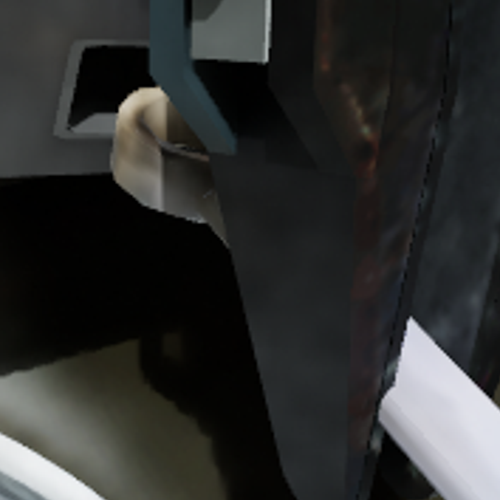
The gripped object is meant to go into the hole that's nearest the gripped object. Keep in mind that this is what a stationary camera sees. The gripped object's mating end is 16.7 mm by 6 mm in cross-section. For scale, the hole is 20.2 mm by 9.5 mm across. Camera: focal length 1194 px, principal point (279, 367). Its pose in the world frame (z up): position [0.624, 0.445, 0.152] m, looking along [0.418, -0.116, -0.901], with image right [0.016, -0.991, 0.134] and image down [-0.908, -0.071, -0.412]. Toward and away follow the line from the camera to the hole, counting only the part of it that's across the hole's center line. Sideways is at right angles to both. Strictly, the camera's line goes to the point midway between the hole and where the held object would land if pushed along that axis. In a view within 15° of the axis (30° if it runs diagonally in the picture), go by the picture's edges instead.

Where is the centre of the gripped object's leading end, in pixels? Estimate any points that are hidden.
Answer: (161, 109)
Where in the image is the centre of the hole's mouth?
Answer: (165, 91)
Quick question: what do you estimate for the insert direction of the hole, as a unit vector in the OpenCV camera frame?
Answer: [-0.52, -0.62, 0.59]
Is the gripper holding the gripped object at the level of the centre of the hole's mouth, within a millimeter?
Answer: yes
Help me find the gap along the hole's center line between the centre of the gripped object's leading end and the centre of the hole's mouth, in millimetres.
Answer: 0.3 mm
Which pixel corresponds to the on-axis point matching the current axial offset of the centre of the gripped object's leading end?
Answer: (167, 92)
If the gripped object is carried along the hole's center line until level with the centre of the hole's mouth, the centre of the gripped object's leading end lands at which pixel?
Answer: (160, 108)
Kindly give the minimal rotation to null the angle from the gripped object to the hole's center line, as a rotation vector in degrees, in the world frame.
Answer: [1, -1, 1]
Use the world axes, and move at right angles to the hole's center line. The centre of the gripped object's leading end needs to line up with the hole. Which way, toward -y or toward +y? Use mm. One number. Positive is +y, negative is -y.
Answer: -0.4
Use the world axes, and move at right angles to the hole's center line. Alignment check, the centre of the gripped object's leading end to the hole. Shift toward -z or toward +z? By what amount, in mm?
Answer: +z, 1.6 mm
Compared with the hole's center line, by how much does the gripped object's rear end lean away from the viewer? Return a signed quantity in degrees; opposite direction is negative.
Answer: -1
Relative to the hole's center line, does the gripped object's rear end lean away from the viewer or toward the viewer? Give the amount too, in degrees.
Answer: toward, 1°
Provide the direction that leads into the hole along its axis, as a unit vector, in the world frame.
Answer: [0.80, 0.49, -0.34]
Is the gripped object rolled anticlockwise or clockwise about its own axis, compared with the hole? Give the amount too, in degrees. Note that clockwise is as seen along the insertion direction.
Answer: anticlockwise, 3°
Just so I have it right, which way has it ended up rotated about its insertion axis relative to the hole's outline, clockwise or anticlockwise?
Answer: Anticlockwise
